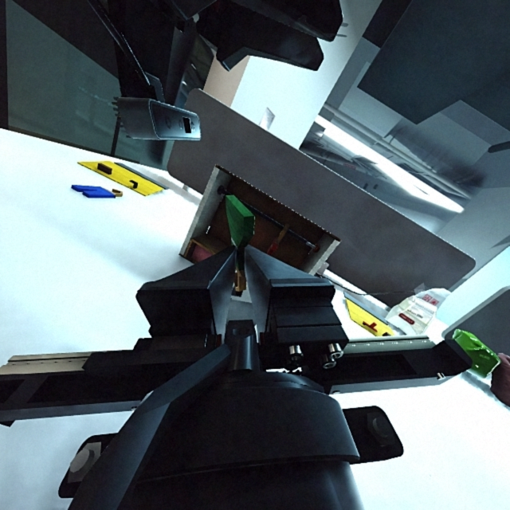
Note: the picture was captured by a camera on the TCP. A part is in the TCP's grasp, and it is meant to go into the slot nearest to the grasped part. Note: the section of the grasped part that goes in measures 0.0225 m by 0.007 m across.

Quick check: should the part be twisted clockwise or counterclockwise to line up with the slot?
clockwise
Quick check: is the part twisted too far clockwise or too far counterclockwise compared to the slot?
counterclockwise
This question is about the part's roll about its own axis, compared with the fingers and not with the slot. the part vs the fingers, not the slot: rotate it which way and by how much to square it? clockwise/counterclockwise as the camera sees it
clockwise, 18°
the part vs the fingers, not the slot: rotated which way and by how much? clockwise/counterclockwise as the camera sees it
counterclockwise, 18°
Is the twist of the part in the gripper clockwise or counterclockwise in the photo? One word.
counterclockwise
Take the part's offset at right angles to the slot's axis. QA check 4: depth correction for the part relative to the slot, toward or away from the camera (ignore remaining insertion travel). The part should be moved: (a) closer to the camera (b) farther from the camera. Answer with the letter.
b
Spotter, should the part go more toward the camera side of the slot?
No
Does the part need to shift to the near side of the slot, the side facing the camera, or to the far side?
far
